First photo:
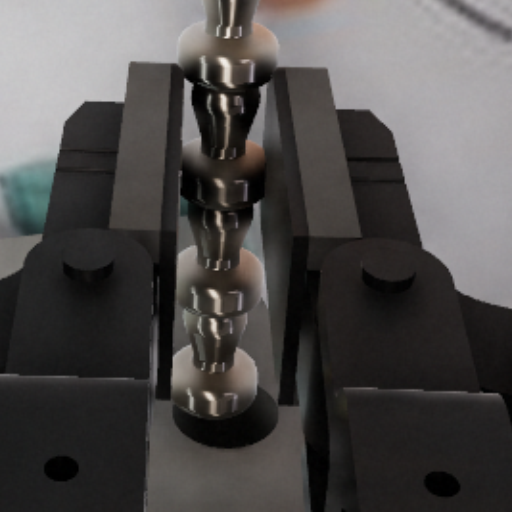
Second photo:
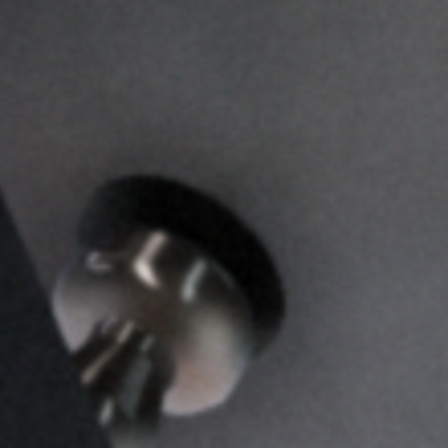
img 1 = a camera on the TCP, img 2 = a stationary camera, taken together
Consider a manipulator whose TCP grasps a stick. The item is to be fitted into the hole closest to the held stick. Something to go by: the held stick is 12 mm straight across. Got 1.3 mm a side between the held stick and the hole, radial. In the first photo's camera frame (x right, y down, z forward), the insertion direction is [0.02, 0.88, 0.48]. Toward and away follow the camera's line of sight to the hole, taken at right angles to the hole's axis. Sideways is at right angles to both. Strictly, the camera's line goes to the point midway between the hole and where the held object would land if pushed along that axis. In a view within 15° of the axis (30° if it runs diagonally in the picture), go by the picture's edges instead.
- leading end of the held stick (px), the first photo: (211, 396)
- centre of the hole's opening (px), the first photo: (225, 411)
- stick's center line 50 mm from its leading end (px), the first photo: (227, 54)
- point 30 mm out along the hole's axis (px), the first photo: (228, 228)
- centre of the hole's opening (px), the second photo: (180, 275)
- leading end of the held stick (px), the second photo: (174, 292)
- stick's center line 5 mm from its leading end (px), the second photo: (140, 345)
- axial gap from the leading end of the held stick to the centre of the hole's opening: 3.9 mm
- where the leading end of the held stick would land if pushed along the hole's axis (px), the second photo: (199, 256)
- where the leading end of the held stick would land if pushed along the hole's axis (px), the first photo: (211, 419)

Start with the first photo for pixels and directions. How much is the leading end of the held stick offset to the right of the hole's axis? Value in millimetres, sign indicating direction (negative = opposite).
-1.9

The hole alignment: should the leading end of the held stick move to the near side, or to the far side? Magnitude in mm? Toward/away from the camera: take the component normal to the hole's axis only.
far side, 1.6 mm

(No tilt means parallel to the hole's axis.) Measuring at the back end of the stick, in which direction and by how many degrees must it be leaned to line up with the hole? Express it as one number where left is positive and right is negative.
+2°

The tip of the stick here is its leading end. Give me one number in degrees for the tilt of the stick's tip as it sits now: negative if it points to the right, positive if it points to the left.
+2°

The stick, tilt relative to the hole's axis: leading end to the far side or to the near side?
near side

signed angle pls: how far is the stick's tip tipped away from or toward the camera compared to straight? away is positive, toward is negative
-3°
